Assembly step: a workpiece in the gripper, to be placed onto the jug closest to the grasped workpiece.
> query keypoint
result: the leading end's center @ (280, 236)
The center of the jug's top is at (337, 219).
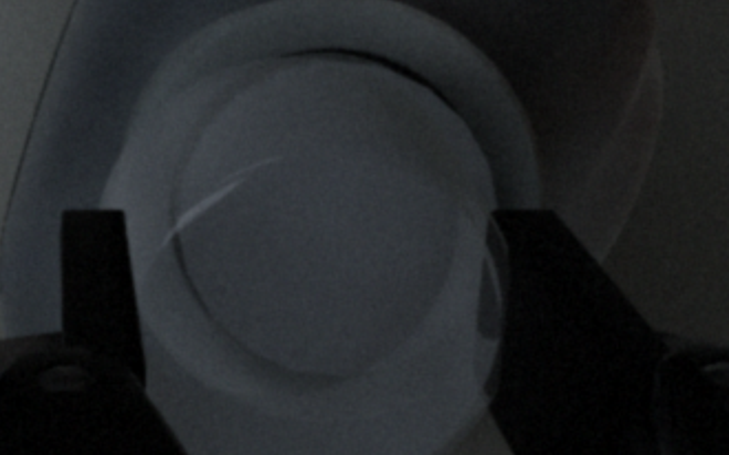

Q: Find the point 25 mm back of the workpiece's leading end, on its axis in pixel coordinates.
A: (315, 331)

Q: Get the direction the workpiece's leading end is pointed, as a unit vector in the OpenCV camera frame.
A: [-0.02, -0.34, 0.94]

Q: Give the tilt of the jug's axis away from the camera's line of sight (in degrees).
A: 8°

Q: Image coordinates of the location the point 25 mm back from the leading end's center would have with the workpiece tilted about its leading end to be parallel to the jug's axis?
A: (291, 268)

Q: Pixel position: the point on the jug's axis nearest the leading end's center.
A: (342, 227)

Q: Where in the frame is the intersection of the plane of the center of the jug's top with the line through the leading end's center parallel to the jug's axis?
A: (277, 228)

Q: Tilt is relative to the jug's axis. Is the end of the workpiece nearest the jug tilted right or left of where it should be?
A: left

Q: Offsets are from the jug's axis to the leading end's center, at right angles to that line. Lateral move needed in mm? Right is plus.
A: 7.4 mm

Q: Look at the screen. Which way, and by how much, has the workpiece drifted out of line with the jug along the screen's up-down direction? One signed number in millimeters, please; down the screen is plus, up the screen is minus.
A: +1.2 mm

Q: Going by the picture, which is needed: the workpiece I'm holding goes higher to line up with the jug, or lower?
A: higher

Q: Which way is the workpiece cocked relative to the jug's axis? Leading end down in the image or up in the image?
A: Up

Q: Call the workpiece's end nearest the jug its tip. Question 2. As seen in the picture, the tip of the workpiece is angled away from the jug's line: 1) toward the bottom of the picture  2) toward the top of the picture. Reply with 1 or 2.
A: 2

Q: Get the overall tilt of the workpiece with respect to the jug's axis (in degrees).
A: 17°
